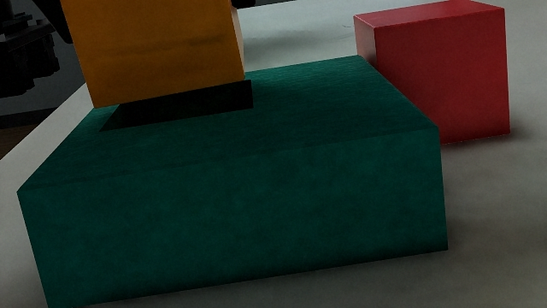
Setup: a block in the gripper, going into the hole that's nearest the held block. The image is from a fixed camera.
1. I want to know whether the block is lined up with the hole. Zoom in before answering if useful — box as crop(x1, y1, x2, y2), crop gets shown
crop(30, 0, 320, 290)
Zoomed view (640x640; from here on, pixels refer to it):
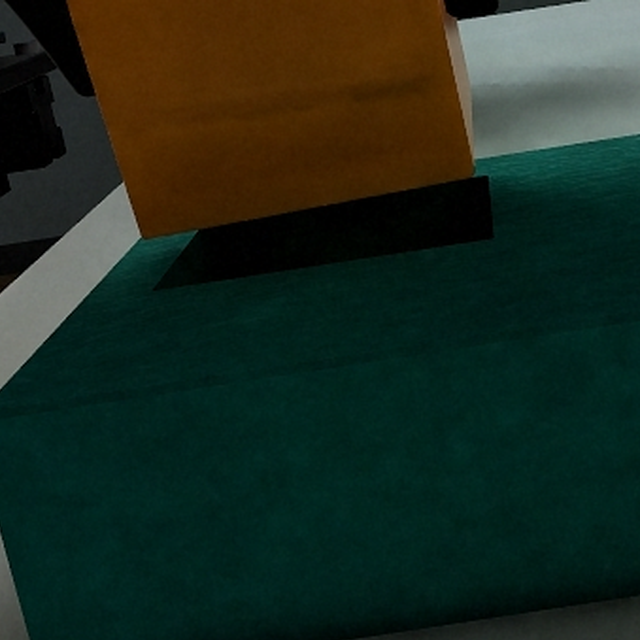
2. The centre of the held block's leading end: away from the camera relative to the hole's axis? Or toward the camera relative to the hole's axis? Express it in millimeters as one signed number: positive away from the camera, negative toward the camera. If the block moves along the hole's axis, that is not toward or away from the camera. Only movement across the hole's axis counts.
0
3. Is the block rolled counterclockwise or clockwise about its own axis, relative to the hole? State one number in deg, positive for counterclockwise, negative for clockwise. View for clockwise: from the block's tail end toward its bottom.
-1
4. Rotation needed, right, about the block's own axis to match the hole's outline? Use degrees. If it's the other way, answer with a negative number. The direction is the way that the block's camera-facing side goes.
1
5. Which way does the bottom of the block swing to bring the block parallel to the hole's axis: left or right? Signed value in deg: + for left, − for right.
3
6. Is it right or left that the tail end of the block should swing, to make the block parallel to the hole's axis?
right
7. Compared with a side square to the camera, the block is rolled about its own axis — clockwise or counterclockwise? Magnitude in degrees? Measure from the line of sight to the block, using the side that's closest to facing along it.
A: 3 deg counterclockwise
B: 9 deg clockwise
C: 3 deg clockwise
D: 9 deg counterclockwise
B
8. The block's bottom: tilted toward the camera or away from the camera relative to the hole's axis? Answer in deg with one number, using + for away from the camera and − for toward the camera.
7
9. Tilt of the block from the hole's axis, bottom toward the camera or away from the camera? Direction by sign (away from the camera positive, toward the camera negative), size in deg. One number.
7
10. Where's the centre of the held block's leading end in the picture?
[321, 158]
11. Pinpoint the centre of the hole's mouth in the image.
[336, 227]
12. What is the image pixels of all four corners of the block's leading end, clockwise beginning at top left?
[193, 142], [472, 88], [476, 178], [140, 242]
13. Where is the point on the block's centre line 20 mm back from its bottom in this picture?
[282, 6]
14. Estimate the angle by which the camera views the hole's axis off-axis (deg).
78 deg
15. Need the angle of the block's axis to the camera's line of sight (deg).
74 deg
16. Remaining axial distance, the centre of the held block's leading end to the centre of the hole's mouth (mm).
9 mm
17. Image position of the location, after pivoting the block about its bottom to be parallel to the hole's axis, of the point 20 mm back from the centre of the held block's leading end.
[291, 2]
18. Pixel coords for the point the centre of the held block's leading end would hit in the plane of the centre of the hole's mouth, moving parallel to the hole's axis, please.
[334, 228]
